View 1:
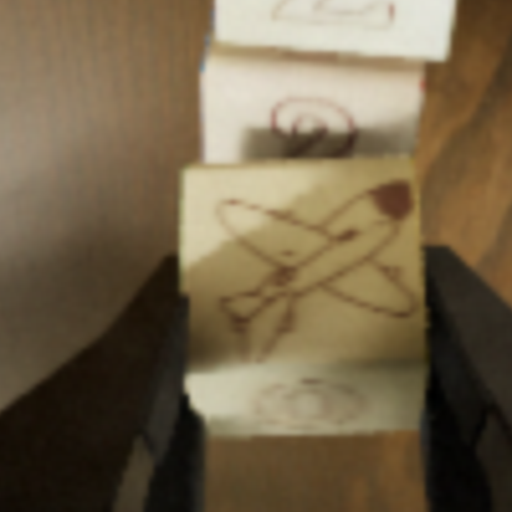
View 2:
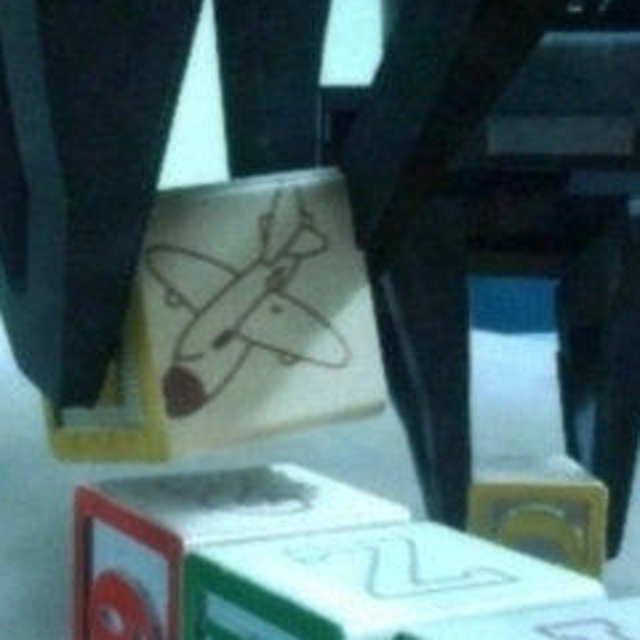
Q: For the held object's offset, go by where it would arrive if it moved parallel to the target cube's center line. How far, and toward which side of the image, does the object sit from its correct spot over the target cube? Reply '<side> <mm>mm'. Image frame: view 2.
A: left 2.8mm
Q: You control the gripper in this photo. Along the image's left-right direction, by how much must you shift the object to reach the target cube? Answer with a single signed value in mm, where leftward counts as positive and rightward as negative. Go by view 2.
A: -2.8 mm
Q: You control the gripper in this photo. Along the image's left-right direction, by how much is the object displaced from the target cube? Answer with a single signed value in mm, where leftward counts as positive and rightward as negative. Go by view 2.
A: +2.8 mm
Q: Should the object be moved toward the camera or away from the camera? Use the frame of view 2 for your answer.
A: toward the camera
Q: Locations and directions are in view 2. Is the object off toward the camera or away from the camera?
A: away from the camera
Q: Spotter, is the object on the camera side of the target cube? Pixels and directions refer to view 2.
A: No
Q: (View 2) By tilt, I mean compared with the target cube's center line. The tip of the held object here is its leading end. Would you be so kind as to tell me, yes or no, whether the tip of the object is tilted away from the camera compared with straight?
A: No
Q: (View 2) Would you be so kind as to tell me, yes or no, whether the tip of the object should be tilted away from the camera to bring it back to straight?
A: Yes
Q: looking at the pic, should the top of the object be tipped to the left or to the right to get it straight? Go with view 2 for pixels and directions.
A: right
